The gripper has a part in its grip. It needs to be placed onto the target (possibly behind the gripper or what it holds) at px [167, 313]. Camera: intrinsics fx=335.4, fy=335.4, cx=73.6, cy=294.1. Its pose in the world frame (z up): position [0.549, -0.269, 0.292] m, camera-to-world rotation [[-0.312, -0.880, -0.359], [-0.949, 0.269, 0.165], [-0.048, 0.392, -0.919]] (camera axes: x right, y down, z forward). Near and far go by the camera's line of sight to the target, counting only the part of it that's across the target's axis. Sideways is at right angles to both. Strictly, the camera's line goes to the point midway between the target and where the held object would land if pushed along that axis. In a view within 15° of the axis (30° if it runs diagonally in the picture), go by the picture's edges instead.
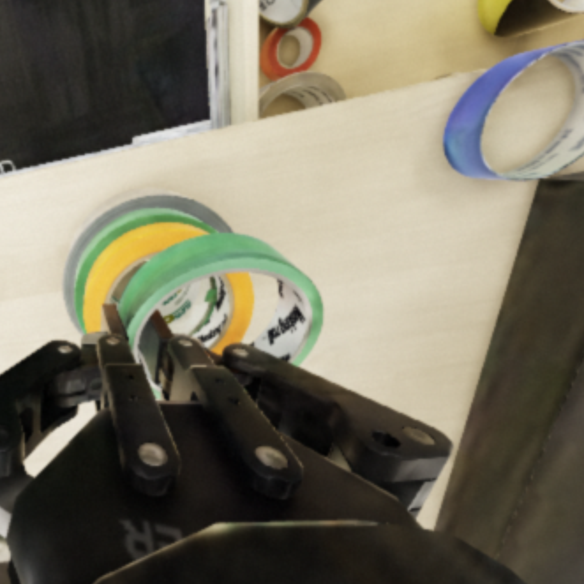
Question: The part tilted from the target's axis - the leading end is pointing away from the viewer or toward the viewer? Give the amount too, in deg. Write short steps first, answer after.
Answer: Leading end at (202, 312)
20 mm back along its center line: (216, 337)
If it were straight, that would be at (215, 331)
The difference has a component of 6.4 px away from the viewer
At about 1.78 px/mm, that's 6.4 / 1.78 = 3.6 mm
Its back end leans asin(3.6 / 20) = 10° that way, so its leading end points toward the viewer
=> toward, 10 deg

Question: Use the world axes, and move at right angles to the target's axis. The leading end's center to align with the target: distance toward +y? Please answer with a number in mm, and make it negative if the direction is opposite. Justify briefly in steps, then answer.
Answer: Move to the right ≈ -17.3 mm, along [0.25, -0.97, 0.00]
Move away from the viewer ≈ 6.9 mm, along [-0.97, -0.25, 0.00]
y: -17.3 × -0.97 + 6.9 × -0.25 = 15.1 mm
=> 15.1

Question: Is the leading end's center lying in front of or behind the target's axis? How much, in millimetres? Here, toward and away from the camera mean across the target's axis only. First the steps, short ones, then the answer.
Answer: Leading end at (202, 312), target at (167, 313)
Gap along the axis ≈ 29.0 mm
Pushed straight on, it lands at (188, 291)
Its miss has a component of 10.0 px toward the viewer
Scale that way ≈ 1.44 px/mm
Offset = 10.0 / 1.44 = 6.9 mm
=> in front, 6.9 mm

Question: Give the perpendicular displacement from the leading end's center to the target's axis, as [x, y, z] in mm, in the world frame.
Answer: [-11.0, 15.0, 0.0]

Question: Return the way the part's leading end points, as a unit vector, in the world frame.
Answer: [0.19, 0.00, -0.98]

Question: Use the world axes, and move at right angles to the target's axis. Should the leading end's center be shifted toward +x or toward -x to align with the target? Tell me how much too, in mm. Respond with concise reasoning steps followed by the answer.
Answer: Move to the right ≈ -17.3 mm, along [0.25, -0.97, 0.00]
Move away from the viewer ≈ 6.9 mm, along [-0.97, -0.25, 0.00]
x: -17.3 × 0.25 + 6.9 × -0.97 = -11.0 mm
=> -x, 11.0 mm

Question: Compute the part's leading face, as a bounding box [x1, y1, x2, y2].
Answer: [116, 232, 293, 373]

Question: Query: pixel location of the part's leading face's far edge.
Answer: (230, 364)

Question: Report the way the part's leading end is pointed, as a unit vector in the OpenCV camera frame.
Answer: [-0.01, -0.55, 0.84]
